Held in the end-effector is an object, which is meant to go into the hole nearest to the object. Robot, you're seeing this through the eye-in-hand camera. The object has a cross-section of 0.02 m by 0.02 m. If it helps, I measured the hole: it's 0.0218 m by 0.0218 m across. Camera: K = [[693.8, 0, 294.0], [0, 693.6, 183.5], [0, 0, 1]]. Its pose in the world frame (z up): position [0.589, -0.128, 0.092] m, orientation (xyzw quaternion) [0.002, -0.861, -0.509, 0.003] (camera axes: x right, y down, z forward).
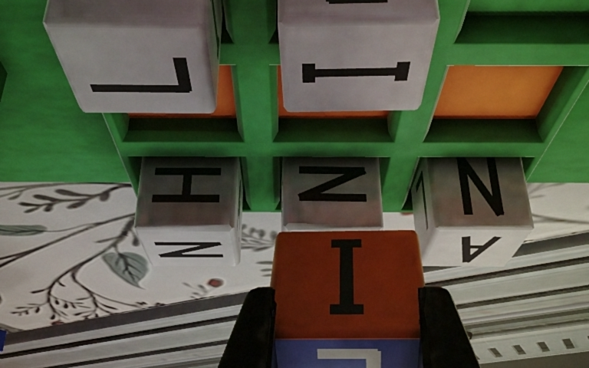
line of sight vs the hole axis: 55°

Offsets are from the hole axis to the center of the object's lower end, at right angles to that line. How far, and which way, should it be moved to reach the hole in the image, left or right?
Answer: 0.6 mm left

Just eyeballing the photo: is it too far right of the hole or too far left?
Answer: It's too far right.

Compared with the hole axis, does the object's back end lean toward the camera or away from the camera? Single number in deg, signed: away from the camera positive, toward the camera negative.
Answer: -26

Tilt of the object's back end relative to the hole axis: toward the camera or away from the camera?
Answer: toward

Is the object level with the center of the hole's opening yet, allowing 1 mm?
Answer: no
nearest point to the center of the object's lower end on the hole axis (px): (344, 292)

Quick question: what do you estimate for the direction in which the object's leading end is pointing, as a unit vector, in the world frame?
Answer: [-0.06, 0.44, -0.90]
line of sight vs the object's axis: 43°
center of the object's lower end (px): (347, 278)
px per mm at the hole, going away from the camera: 3.2
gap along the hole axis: 35.3 mm
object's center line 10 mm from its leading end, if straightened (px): (350, 344)

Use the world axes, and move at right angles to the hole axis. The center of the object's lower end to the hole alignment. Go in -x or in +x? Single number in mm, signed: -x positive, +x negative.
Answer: -0.1
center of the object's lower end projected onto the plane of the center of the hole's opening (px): (339, 87)
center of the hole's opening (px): (336, 107)

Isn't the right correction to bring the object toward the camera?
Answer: No

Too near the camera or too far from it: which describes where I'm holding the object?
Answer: Too near the camera.

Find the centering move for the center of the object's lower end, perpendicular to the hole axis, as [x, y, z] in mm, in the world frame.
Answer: [0.1, 6.0, 0.0]

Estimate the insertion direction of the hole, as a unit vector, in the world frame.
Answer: [0.00, 0.00, -1.00]

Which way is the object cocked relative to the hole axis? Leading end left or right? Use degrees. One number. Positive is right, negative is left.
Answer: 1

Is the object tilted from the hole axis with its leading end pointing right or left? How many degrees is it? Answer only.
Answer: 1° right

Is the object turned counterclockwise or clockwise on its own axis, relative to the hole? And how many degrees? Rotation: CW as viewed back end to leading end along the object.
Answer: 5° counterclockwise
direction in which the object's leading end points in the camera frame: [0.06, -0.57, 0.82]
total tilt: 26°
